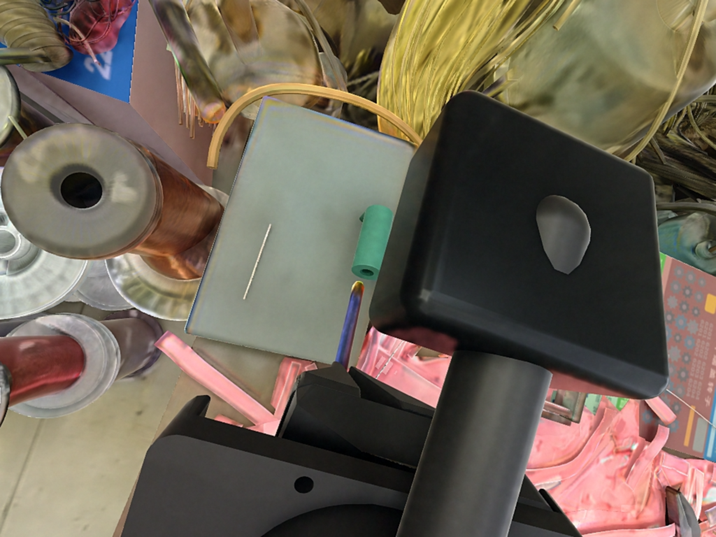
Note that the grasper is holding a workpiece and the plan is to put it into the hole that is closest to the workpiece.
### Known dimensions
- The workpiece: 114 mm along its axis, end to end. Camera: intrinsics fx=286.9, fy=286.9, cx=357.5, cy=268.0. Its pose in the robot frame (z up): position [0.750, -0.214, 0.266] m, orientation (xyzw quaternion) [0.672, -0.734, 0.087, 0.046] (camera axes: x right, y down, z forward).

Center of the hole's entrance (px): [366, 272]
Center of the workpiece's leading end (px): [359, 283]
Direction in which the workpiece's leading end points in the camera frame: [0.19, -0.80, 0.57]
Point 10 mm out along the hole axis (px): [364, 285]
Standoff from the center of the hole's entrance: 0.7 cm
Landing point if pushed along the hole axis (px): [361, 273]
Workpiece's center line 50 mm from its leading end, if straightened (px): [343, 353]
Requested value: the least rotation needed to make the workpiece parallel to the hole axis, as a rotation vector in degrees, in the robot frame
[-2, -7, 1]
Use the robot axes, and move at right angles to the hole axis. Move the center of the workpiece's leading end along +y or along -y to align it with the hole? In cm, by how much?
-y, 0.3 cm
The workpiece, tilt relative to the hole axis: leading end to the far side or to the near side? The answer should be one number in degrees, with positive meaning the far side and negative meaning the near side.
8
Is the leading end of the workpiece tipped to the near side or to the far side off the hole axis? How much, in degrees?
Far side, 8°
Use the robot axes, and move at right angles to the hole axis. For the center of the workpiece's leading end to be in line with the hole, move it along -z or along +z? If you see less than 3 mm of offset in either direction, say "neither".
+z
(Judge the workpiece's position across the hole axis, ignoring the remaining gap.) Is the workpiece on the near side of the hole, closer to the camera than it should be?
No
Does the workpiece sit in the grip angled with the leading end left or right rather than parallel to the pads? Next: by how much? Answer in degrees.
Left, 1°
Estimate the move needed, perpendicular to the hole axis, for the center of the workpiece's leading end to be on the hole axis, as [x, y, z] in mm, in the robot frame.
[0.4, -3.1, 4.2]
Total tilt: 8°
